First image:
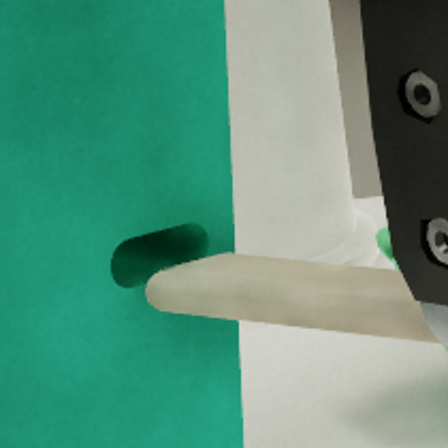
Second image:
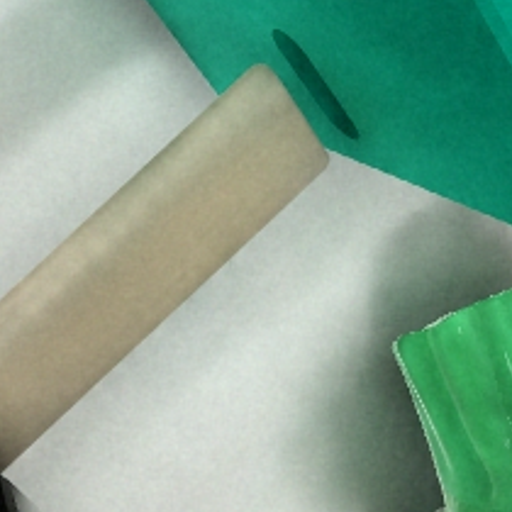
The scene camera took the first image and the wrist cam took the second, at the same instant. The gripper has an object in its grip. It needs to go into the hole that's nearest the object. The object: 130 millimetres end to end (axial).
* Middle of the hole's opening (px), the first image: (160, 255)
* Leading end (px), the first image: (189, 281)
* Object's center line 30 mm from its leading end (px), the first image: (383, 299)
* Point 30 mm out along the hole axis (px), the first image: (360, 297)
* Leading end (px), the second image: (297, 111)
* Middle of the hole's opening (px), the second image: (315, 85)
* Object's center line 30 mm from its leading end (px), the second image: (84, 312)
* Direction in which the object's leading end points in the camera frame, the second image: [0.73, -0.68, 0.12]
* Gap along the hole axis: 2.1 mm
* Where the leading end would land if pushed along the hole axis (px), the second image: (312, 97)
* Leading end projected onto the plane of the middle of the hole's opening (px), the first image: (176, 278)

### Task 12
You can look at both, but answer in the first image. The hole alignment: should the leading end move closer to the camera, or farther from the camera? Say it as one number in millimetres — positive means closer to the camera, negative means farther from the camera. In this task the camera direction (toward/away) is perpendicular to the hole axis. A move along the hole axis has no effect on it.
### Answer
+3.2

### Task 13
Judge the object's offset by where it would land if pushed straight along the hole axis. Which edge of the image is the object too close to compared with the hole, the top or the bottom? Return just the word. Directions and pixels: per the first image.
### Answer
bottom

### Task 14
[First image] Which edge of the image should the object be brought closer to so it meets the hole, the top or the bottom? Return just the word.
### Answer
top

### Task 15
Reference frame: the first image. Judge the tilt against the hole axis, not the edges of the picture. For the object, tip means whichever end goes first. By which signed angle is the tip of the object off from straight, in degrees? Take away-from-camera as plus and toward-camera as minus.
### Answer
+3.7°

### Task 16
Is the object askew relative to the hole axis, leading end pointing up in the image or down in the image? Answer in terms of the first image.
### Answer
Down

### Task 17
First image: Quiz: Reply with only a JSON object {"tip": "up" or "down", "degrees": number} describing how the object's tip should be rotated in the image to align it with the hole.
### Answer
{"tip": "up", "degrees": 4.5}
